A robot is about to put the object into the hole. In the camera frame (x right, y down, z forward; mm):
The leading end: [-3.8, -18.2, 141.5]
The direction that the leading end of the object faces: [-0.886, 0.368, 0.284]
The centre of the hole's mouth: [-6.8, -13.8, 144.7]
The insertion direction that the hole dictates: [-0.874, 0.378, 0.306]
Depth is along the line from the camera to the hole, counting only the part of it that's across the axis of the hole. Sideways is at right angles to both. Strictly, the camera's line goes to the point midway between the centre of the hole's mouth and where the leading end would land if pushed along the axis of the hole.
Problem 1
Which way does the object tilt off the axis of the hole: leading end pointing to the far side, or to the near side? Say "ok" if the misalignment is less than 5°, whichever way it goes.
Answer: ok
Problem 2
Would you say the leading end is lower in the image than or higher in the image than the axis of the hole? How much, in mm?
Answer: Higher, 3.0 mm
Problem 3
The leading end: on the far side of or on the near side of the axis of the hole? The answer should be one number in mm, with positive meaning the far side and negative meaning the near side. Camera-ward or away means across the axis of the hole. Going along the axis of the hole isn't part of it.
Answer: -1.2
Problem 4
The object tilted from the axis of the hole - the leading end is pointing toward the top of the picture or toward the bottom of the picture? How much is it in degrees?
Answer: Up, 0.9°
